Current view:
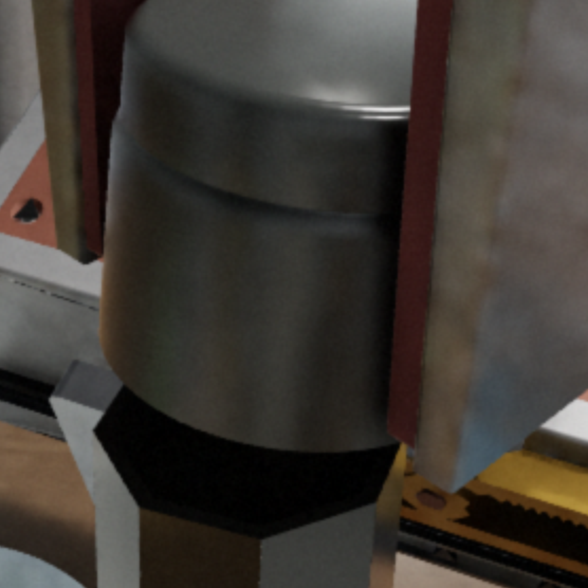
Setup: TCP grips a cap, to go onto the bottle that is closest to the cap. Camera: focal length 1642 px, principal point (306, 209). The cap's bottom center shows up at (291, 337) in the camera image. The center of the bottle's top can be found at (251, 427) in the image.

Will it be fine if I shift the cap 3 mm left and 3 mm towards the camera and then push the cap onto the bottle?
No. Swing the cap's upper end 4° left and 5° towards the camera, pivoting on its bottom. Then make that move, and guide it straight on.
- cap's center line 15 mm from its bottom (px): (313, 172)
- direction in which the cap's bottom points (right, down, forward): [-0.11, 0.88, 0.46]
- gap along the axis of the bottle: 7 mm
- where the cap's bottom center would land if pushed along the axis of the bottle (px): (288, 404)
